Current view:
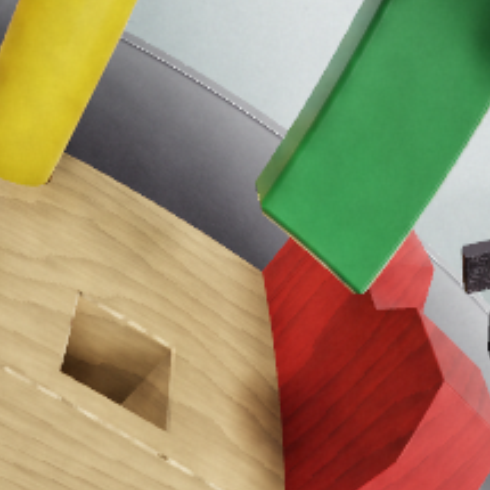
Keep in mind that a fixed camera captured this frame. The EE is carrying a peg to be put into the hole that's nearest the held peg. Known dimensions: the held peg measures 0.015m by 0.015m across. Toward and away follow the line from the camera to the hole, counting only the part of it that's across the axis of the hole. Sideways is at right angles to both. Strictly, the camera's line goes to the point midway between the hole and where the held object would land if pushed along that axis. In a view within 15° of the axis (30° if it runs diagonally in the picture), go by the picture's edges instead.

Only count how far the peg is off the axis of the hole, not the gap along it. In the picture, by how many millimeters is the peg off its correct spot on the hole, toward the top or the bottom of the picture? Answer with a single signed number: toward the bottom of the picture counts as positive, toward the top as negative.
+7.4 mm
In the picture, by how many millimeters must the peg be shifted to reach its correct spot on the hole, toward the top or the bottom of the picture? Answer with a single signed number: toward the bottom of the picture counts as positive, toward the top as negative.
-7.4 mm
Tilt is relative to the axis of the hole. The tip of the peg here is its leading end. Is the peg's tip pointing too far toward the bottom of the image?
Yes
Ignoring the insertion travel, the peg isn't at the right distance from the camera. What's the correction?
Bring it closer to the camera.
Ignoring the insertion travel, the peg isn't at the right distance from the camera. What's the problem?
It's too far from the camera.
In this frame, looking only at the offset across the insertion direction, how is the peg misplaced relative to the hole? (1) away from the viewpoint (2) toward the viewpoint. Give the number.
1
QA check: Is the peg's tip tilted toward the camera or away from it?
The tip is tilted 11° toward the camera.
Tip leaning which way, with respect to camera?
Toward the camera.
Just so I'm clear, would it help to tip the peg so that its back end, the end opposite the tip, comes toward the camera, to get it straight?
Yes
